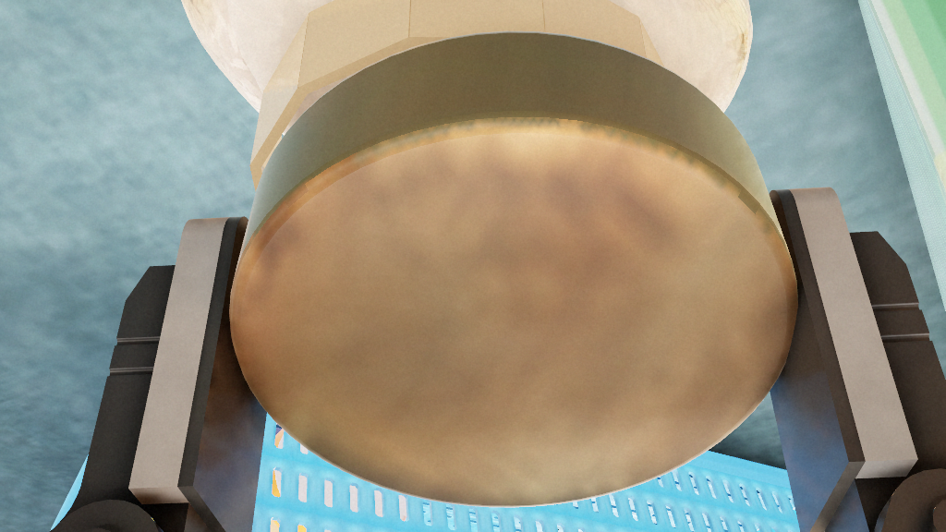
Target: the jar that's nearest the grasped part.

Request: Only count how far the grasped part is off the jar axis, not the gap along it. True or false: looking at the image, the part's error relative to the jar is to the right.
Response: True
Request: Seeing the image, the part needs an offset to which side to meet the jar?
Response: The left
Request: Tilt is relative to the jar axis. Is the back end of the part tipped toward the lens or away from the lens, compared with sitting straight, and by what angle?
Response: Toward the lens, 9°
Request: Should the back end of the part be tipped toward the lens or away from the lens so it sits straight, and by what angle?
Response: Away from the lens, 9°
